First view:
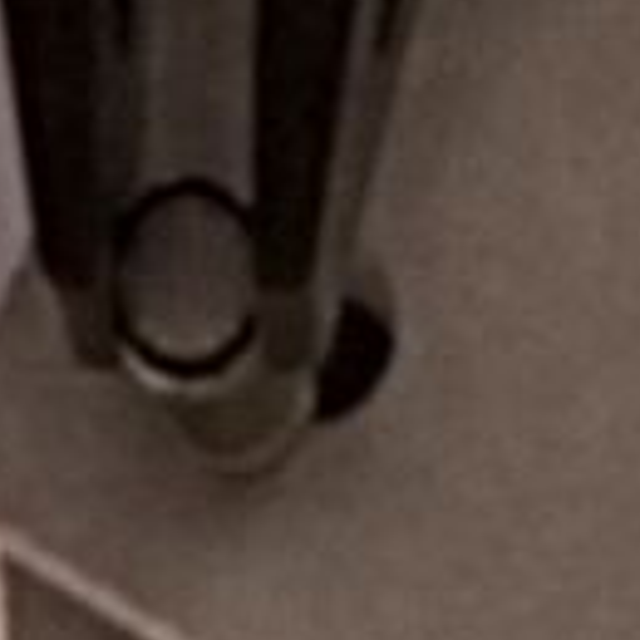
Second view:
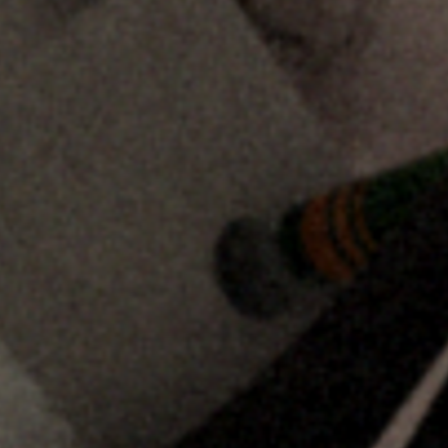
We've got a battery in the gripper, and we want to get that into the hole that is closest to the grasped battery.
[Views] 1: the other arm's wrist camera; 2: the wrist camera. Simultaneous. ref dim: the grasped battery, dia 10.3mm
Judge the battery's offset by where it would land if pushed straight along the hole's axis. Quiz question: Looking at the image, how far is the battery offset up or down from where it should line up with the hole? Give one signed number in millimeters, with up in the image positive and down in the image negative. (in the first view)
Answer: -5 mm
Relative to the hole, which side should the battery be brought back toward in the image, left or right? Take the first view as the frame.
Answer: Right
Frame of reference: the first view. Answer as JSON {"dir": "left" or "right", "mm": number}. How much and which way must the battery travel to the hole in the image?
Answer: {"dir": "right", "mm": 5}
